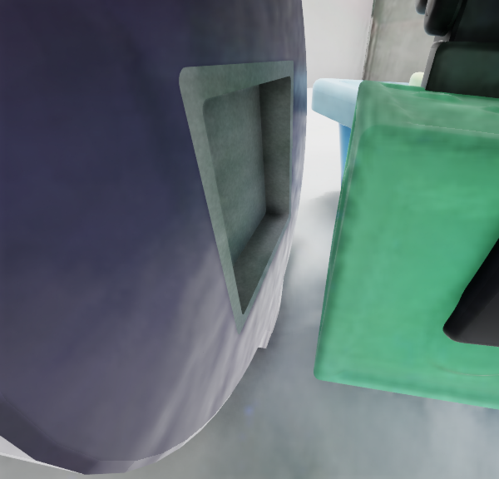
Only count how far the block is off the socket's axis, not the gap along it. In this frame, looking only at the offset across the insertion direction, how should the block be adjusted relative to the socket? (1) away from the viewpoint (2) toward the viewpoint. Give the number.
1
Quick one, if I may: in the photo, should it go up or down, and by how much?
Up, 5 mm
